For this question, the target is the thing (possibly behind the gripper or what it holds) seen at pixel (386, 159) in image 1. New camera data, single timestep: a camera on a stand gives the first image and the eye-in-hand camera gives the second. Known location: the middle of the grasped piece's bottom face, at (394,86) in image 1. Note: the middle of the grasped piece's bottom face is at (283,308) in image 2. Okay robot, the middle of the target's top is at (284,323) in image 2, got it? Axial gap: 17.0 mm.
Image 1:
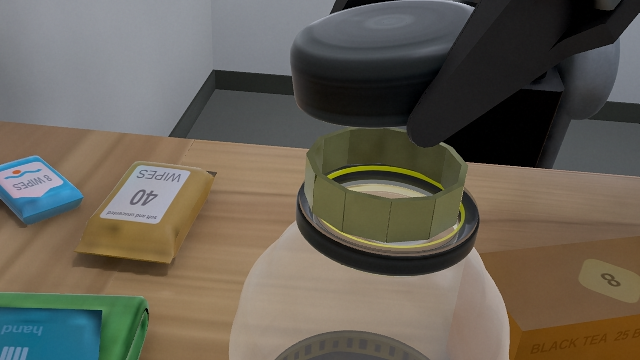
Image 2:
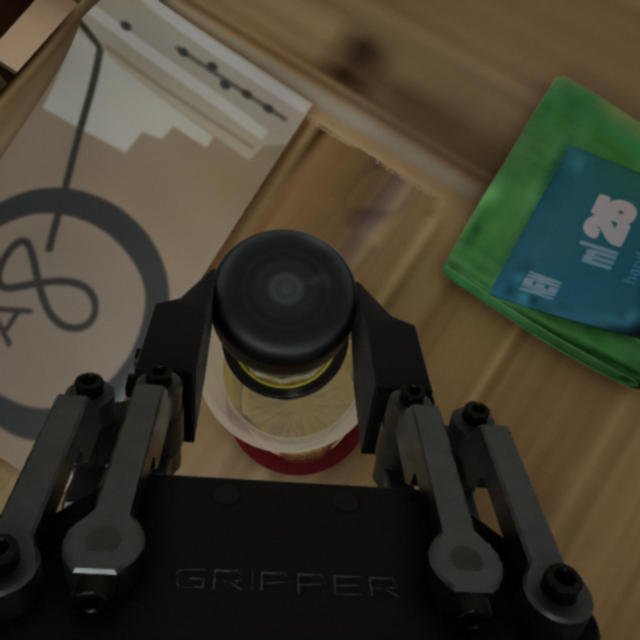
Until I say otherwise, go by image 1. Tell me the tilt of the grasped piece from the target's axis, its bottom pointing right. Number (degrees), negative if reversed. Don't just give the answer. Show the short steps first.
Bottom at (394,86)
10 mm back along its center line: (390,38)
If it were straight, that would be at (400,38)
The difference has a component of 9.7 px left
At about 5.11 px/mm, that's 9.7 / 5.11 = 1.9 mm
Its tail end leans asin(1.9 / 10) = 11° that way, so its bottom points right
Final answer: 11
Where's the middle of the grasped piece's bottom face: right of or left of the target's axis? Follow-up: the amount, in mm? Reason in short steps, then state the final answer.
Bottom at (394,86), target at (386,159)
Gap along the axis ≈ 17.0 mm
Pushed straight on, it lands at (385,159)
Its miss has a component of 1.8 px left
Scale that way ≈ 4.6 px/mm
Offset = 1.8 / 4.6 = 0.4 mm
Final answer: left, 0.4 mm
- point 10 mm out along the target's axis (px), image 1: (392,117)
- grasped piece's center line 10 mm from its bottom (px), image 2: (285,293)
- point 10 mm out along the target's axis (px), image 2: (283,315)
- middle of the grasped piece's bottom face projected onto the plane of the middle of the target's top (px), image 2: (285,321)
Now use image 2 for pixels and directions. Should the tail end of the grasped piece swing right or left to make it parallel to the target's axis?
left
